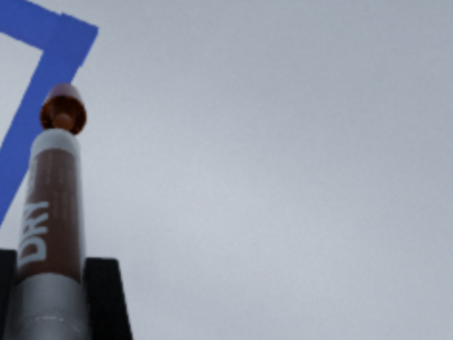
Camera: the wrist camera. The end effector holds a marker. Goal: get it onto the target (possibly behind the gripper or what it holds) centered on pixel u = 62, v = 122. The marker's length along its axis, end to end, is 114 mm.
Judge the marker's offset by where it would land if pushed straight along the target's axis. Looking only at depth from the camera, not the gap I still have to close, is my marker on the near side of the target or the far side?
It's on the far side.
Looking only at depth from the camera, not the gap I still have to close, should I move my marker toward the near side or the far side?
Toward the near side.
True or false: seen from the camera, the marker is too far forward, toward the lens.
False
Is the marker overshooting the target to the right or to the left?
left
